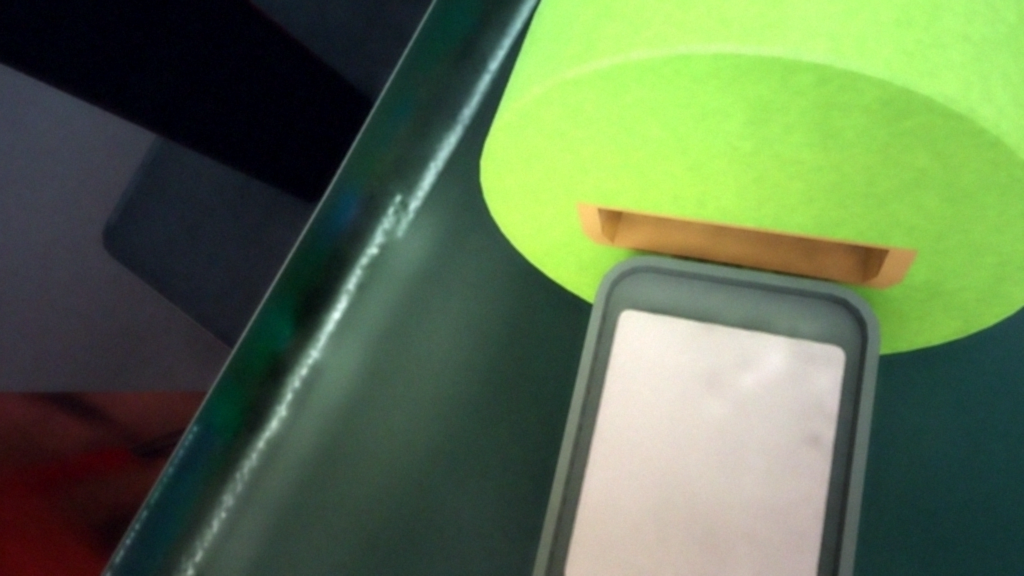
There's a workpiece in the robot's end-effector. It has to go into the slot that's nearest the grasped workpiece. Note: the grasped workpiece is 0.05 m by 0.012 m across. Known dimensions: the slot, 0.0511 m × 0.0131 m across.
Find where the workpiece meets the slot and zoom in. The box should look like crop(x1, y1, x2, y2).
crop(480, 46, 1010, 576)
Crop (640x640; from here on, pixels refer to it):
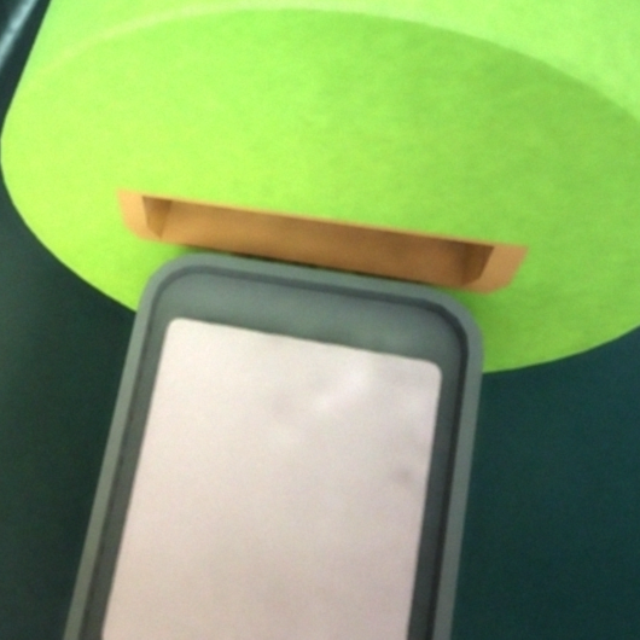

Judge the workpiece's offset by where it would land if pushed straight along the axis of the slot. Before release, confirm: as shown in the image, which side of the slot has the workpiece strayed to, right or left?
Right

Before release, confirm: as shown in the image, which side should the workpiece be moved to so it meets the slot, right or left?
Left

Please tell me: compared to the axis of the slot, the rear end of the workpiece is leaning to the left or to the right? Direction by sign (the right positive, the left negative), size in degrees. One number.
1

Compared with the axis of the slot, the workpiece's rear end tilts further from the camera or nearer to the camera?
further

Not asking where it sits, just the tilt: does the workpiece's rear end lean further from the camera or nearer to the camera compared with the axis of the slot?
further

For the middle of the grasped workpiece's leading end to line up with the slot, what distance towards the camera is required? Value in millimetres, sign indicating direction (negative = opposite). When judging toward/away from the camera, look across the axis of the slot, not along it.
5.0

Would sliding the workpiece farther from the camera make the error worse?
Yes
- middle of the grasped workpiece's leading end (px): [310, 280]
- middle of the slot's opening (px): [305, 241]
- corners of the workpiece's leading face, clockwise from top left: [178, 248], [458, 291], [444, 312], [184, 271]
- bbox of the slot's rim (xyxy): [141, 195, 493, 283]
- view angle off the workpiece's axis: 72°
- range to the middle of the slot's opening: 14.4 cm
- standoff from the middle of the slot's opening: 3.9 mm
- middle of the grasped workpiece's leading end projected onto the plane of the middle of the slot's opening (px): [314, 259]
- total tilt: 10°
